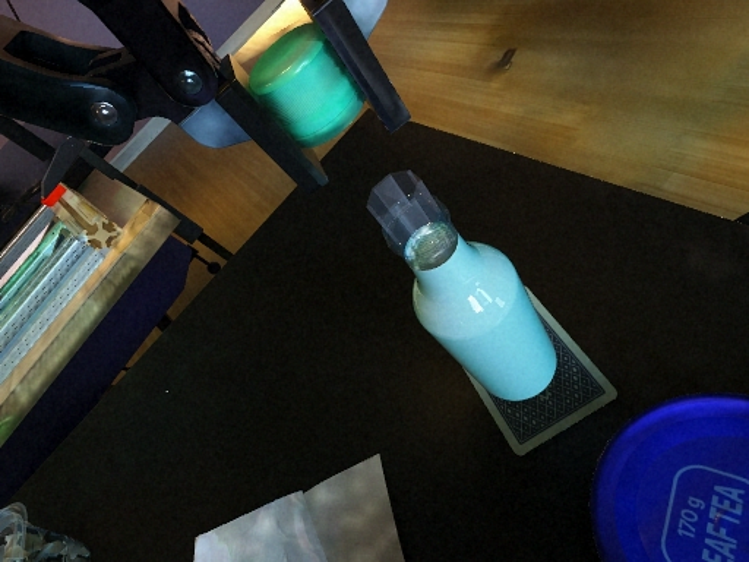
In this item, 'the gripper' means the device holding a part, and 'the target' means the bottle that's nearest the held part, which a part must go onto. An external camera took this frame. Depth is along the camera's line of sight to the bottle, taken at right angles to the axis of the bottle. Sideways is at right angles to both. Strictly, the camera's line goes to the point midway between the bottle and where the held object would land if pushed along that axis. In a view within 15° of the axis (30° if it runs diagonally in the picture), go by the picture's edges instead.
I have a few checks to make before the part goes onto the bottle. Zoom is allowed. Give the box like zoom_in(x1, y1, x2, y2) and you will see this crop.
zoom_in(240, 0, 490, 250)
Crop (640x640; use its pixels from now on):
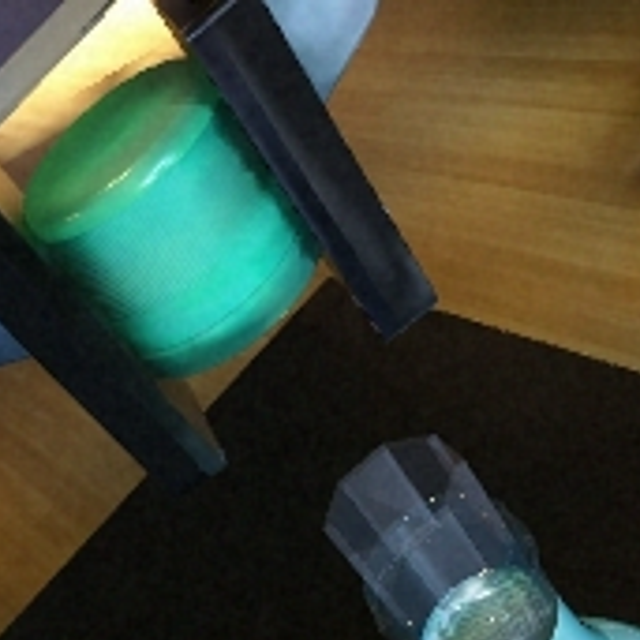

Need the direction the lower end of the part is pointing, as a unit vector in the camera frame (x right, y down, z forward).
[0.50, 0.50, 0.71]

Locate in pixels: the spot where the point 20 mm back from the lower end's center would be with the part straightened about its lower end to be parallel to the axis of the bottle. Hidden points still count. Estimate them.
(113, 141)

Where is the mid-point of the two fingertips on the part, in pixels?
(285, 370)

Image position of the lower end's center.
(227, 294)

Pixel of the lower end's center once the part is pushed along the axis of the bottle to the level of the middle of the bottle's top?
(364, 480)

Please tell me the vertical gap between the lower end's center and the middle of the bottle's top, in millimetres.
32.5 mm

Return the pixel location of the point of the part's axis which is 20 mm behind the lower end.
(112, 140)

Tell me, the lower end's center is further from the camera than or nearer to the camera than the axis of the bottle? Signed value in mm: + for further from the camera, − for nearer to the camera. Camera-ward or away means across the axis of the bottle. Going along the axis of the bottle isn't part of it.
6.0

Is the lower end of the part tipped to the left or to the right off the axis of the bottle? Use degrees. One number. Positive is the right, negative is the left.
0

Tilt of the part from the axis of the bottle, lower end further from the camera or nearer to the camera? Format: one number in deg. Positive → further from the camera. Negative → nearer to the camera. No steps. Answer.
-1

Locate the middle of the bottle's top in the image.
(391, 495)
